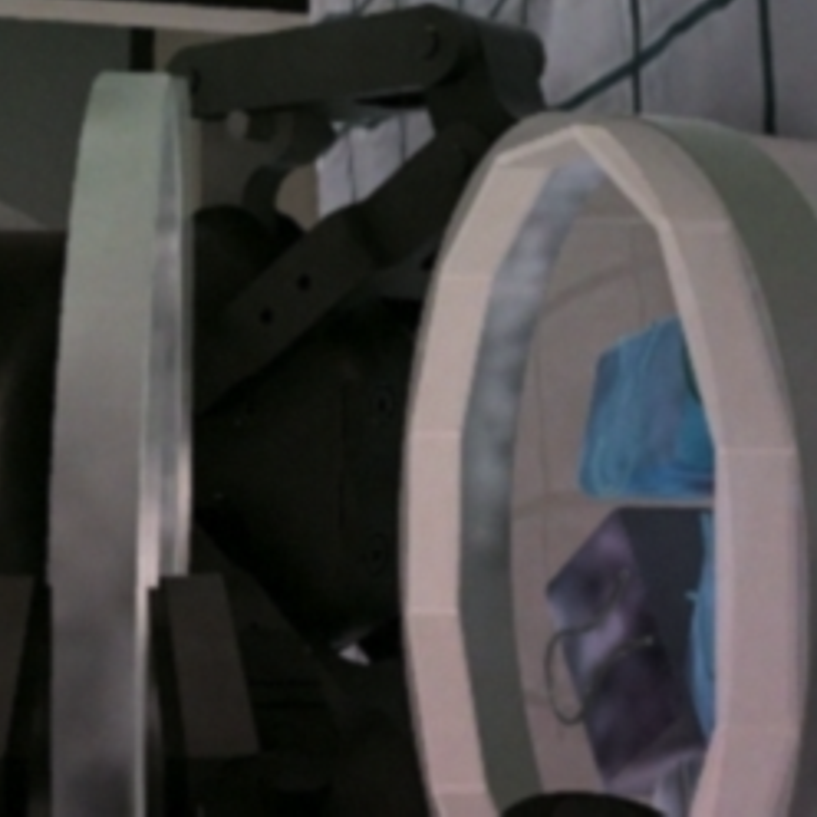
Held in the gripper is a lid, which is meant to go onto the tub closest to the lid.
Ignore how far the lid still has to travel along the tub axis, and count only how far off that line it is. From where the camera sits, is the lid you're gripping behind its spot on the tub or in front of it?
Behind
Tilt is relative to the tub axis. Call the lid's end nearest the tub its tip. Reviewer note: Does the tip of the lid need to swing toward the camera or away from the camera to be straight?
The tip needs to swing 12° away from the camera.
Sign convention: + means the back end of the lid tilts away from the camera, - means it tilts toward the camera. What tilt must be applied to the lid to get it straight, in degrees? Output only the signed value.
-12
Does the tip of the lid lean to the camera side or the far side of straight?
It leans to the camera side, by 12°.
